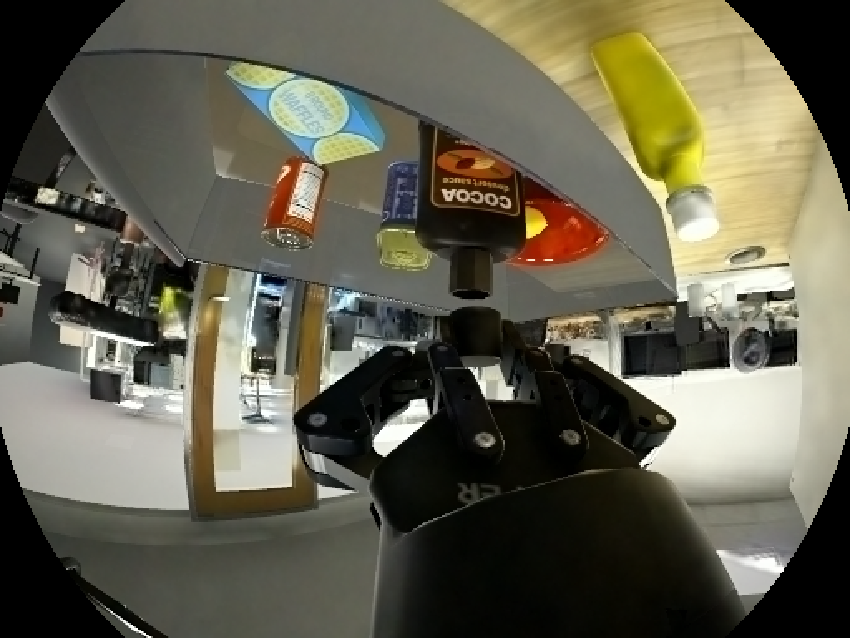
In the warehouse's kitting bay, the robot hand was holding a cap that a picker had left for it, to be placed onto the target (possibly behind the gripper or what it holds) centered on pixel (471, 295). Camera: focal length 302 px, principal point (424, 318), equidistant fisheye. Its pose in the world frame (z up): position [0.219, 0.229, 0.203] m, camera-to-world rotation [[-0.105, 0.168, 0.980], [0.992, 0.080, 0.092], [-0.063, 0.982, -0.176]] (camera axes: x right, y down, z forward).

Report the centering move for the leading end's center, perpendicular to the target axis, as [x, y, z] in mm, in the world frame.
[-1.6, -3.1, 0.0]
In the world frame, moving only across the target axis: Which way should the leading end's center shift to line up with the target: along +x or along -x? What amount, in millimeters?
Hard to tell from this view: probably between 11.0 mm -x and 1.0 mm +x. A closer look or another angle would help.
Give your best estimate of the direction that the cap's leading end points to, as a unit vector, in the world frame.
[0.19, 0.02, -0.98]
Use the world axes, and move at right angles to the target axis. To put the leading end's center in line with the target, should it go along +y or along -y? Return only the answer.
-y
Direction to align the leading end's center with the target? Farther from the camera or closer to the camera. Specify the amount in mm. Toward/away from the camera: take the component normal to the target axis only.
Hard to tell from this view: probably between 14.0 mm closer and 1.0 mm farther. A closer look or another angle would help.
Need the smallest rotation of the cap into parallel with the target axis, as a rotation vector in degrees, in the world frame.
[-1, 11, 0]
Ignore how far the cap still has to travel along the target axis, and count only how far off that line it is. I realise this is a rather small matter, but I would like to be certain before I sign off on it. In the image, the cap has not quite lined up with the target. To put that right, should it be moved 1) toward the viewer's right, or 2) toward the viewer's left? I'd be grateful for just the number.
2
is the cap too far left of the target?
no
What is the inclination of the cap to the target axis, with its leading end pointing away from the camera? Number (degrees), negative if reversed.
11
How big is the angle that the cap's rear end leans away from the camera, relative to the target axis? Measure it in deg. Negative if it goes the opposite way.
-11
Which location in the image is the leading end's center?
(474, 316)
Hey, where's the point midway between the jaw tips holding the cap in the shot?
(472, 333)
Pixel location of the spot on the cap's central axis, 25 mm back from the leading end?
(474, 359)
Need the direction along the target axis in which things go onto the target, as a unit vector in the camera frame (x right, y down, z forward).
[0.06, -0.98, 0.18]
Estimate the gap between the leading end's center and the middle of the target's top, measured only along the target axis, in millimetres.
11.8 mm
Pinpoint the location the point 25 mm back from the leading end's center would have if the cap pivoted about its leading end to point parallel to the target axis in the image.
(473, 360)
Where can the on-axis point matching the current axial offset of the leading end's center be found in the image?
(470, 315)
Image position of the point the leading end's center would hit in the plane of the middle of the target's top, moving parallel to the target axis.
(475, 296)
